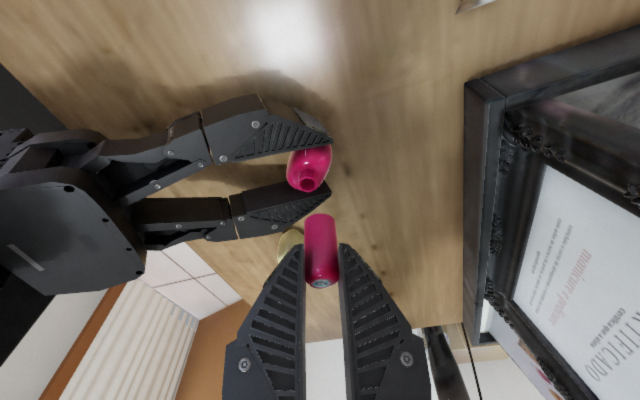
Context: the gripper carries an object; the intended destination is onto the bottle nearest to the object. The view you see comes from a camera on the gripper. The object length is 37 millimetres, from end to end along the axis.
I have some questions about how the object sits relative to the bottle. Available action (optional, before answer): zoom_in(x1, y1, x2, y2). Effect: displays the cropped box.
zoom_in(200, 100, 390, 290)
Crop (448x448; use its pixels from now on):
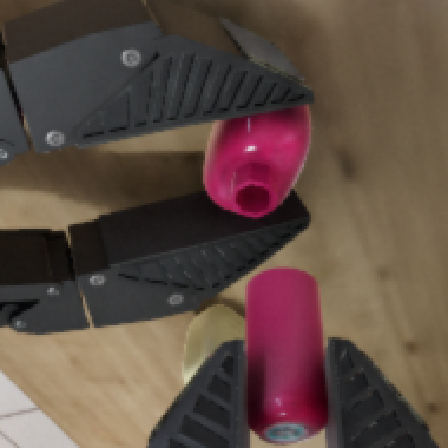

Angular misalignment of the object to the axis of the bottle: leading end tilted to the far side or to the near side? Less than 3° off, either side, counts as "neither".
near side

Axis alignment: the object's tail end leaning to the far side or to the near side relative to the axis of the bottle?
far side

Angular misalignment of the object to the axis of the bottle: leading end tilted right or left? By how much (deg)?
left, 2°

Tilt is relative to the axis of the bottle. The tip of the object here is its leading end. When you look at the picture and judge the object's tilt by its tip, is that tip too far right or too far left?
The tip is too far left.

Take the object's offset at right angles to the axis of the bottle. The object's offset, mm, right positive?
8 mm

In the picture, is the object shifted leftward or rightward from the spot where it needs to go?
It's shifted rightward.
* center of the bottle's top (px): (253, 199)
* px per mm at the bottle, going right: 3.6
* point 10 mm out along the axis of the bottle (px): (252, 222)
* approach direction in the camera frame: [-0.01, -0.67, 0.74]
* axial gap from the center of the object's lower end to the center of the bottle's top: 33 mm
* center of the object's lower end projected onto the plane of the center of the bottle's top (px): (281, 203)
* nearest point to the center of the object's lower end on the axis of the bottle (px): (250, 285)
